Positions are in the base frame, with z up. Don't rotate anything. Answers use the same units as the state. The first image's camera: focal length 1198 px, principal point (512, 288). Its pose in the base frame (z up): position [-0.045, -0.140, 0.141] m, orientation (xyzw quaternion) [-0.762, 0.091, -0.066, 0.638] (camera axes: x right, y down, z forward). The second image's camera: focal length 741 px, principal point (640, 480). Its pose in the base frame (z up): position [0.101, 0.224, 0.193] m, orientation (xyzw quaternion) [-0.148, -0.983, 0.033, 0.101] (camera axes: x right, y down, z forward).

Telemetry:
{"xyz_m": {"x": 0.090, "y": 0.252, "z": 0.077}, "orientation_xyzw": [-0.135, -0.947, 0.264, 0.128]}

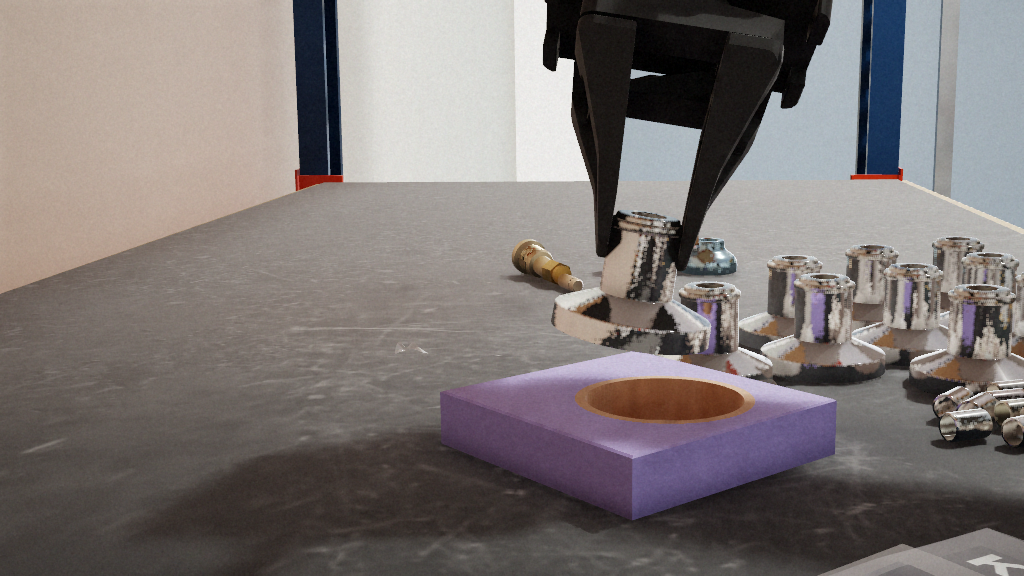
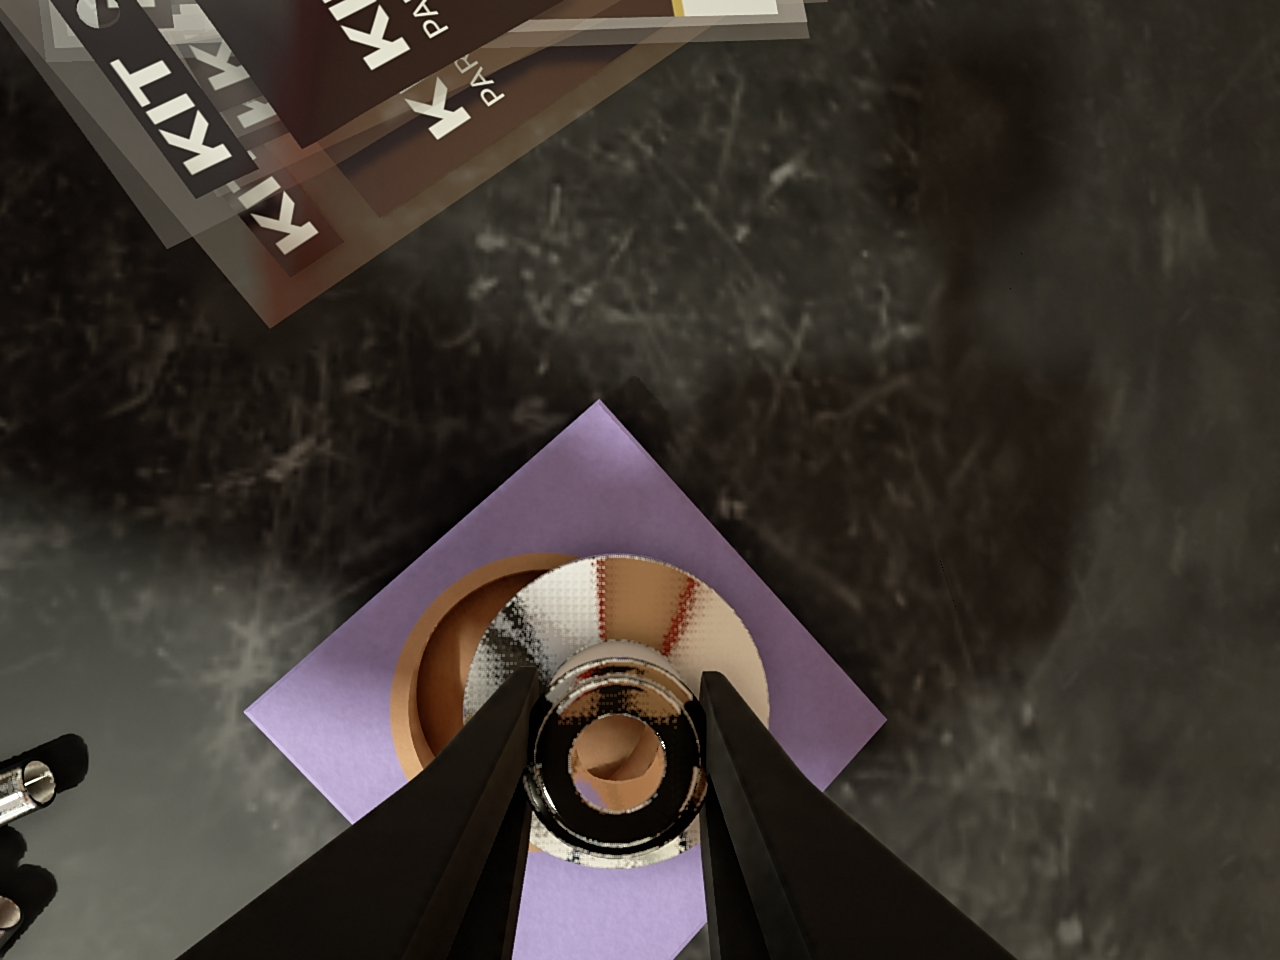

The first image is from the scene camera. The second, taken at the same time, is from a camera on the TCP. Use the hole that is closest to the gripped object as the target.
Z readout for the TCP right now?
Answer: 0.077 m

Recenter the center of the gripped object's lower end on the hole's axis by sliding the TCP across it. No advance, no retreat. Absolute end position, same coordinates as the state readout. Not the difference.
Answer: {"x": 0.103, "y": 0.252, "z": 0.077}

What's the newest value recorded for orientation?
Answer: [-0.135, -0.947, 0.264, 0.128]

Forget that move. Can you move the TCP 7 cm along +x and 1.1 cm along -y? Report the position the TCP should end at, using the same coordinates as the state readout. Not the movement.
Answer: {"x": 0.160, "y": 0.241, "z": 0.077}
